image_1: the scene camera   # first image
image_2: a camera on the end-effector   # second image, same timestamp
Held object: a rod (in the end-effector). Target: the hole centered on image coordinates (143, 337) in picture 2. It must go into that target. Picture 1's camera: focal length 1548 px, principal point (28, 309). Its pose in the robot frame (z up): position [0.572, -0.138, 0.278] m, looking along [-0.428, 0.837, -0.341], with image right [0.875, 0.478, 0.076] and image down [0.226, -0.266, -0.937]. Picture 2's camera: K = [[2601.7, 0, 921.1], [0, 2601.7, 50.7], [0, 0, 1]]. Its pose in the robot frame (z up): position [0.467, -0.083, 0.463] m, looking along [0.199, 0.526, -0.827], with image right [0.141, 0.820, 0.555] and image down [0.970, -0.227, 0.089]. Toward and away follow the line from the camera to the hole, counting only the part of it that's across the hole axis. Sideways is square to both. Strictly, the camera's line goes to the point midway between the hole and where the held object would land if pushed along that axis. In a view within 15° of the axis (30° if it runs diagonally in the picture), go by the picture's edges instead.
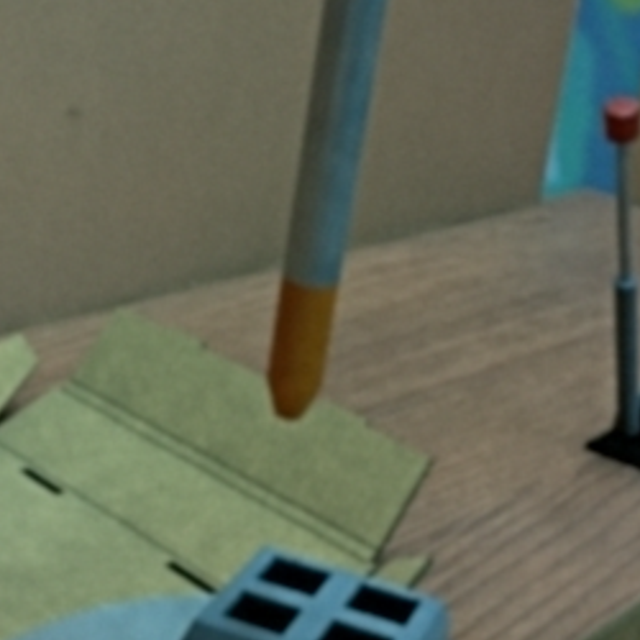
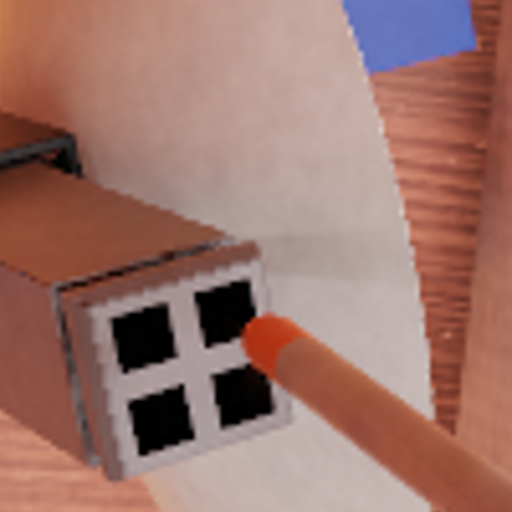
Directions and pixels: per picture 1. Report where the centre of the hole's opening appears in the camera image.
(261, 613)
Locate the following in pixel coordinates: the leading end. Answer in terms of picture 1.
(288, 416)
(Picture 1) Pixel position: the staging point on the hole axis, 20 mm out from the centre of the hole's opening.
(291, 414)
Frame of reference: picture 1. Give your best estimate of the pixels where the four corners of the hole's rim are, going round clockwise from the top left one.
(242, 589), (304, 609), (281, 638), (218, 617)
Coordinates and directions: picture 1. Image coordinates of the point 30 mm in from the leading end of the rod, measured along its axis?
(338, 101)
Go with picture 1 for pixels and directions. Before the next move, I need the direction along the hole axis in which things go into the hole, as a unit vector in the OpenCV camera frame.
[-0.08, 0.94, 0.34]
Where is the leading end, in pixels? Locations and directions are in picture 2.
(256, 331)
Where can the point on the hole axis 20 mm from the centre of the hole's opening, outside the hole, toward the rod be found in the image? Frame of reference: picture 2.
(209, 376)
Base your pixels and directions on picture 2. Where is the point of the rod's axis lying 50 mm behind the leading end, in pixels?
(441, 469)
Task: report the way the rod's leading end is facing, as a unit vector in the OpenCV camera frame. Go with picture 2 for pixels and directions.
[-0.51, -0.13, 0.85]
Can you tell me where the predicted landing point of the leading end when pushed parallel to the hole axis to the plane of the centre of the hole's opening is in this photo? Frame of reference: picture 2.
(199, 301)
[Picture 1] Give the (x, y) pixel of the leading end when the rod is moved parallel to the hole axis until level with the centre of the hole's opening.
(264, 578)
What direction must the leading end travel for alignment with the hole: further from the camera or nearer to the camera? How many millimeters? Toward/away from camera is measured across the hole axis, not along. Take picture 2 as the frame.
Nearer, 3.0 mm
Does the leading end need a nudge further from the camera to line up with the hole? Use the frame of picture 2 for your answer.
No
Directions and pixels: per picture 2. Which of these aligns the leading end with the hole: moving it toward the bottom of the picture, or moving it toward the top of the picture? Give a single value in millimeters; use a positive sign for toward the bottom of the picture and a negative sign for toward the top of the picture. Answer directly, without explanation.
5.8
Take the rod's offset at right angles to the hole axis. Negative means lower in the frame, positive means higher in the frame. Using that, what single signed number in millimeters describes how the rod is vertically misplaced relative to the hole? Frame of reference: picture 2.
+5.8 mm
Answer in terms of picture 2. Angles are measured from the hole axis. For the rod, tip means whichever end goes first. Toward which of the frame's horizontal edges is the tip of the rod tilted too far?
Toward the top edge
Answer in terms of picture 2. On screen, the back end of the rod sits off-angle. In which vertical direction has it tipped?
Down
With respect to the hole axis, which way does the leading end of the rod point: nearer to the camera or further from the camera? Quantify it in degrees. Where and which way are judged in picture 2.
Further, 1°
